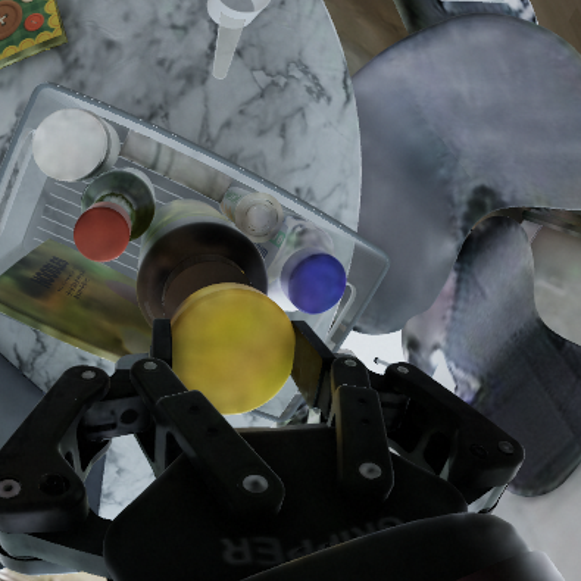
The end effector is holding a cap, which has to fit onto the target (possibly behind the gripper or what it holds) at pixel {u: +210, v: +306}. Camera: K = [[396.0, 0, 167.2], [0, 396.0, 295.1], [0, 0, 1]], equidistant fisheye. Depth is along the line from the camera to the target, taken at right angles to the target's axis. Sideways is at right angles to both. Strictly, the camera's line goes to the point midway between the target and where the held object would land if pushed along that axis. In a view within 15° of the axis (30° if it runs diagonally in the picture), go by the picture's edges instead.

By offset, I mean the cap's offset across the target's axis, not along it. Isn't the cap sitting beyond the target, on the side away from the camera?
Yes
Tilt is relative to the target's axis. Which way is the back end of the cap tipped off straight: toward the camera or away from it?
The back end is tipped toward the camera.
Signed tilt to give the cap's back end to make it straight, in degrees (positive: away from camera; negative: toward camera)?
+7°
